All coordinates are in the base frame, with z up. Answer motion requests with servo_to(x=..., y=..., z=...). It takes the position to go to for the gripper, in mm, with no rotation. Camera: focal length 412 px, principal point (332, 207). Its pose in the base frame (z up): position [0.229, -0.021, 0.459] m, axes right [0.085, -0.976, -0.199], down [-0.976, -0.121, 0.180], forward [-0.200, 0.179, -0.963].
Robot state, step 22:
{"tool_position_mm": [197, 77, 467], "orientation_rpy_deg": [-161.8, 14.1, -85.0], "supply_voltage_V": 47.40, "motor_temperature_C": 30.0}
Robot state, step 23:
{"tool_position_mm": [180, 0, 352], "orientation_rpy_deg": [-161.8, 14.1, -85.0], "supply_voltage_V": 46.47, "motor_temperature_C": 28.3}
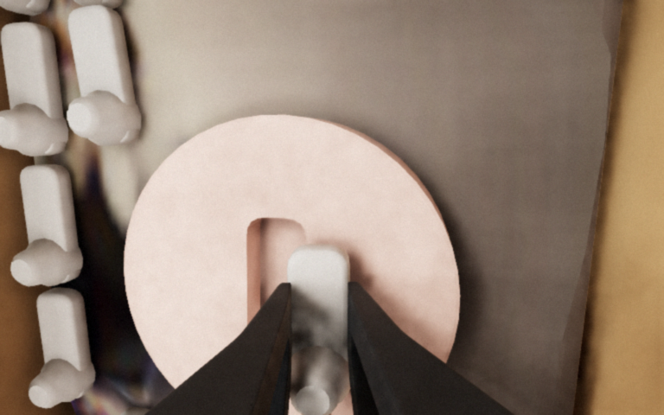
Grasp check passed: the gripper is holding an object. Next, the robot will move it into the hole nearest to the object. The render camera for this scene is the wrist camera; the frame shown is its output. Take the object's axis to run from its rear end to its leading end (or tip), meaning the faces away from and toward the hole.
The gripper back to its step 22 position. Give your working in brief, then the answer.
Now at [180, 0, 352]
Move by [17, 77, 115]
x: 180 + 17 = 197
y: 0 + 77 = 77
z: 352 + 115 = 467
Final answer: servo_to(x=197, y=77, z=467)
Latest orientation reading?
[-161.8, 14.1, -85.0]
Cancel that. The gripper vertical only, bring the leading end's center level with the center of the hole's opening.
servo_to(x=180, y=0, z=346)
